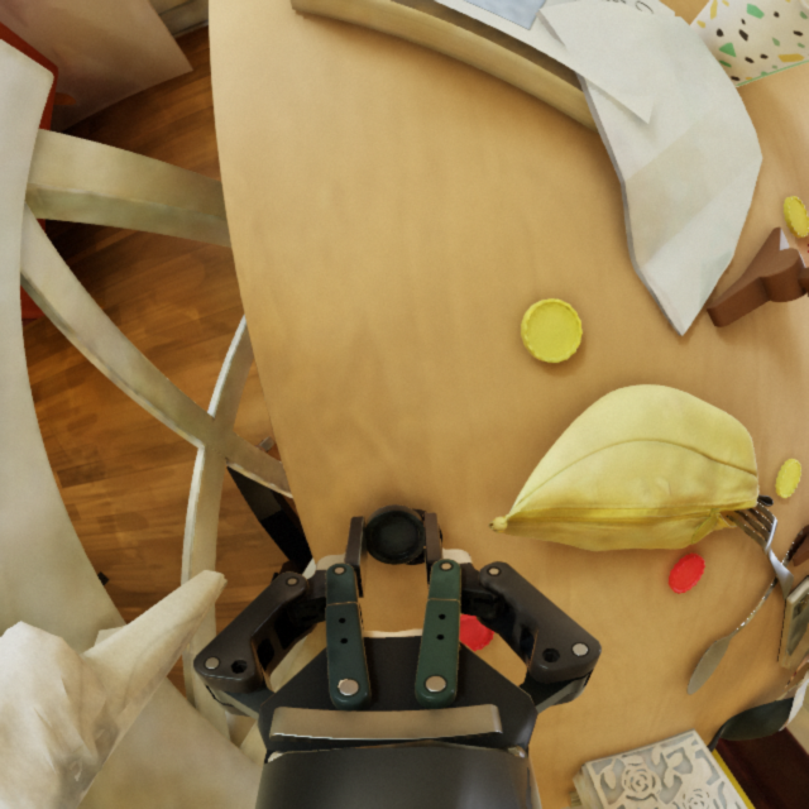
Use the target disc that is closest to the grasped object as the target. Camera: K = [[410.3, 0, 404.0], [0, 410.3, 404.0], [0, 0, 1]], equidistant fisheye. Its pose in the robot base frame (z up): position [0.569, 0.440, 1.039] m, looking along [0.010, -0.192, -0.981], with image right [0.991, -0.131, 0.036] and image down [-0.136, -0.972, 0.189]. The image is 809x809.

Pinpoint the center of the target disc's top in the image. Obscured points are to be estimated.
[412, 540]

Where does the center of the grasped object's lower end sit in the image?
[394, 531]

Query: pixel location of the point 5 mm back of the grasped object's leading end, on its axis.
[395, 536]

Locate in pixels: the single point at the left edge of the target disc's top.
[382, 542]

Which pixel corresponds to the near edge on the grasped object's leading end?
[392, 504]

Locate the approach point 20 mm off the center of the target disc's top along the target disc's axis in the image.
[415, 561]

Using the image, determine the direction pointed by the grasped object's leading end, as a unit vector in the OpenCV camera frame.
[-0.05, -0.19, 0.98]

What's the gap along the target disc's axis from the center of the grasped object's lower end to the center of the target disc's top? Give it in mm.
3.1 mm

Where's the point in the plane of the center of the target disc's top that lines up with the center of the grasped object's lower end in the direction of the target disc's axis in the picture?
[394, 529]

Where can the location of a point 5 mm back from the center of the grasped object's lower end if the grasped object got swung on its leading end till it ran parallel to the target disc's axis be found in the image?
[395, 536]

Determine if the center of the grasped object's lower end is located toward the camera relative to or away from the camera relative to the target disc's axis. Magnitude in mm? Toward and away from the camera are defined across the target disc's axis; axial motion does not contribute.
toward, 8.0 mm

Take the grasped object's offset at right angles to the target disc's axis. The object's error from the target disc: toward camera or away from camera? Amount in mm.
Toward camera, 8.0 mm.

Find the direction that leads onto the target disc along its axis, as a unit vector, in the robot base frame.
[0.00, 0.00, -1.00]

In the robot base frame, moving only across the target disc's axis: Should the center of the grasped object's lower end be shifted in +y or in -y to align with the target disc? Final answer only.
-y

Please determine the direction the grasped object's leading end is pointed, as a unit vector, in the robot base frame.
[-0.01, 0.00, -1.00]

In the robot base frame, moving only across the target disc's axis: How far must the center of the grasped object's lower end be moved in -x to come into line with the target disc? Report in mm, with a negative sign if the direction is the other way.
-8.4

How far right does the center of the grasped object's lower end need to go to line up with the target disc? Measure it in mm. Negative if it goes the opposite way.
9.0

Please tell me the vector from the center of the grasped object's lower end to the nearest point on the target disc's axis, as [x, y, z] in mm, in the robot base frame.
[8.4, -8.6, 0.0]
